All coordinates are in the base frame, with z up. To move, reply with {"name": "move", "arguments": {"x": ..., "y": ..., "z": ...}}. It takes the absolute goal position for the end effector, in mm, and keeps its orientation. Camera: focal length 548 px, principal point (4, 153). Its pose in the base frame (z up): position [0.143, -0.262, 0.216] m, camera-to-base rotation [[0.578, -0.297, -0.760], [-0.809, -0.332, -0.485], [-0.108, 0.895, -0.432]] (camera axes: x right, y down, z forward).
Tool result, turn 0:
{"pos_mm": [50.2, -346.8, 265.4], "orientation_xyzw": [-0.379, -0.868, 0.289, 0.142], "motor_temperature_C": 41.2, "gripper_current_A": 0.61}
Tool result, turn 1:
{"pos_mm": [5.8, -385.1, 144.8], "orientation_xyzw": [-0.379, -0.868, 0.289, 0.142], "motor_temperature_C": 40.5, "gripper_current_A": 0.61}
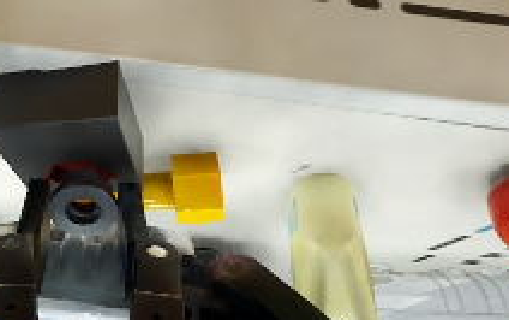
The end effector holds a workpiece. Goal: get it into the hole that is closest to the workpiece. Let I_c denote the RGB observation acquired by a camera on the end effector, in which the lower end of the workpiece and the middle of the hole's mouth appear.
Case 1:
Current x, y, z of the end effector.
[5.8, -385.1, 144.8]

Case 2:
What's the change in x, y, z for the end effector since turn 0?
[-44.4, -38.3, -120.6]
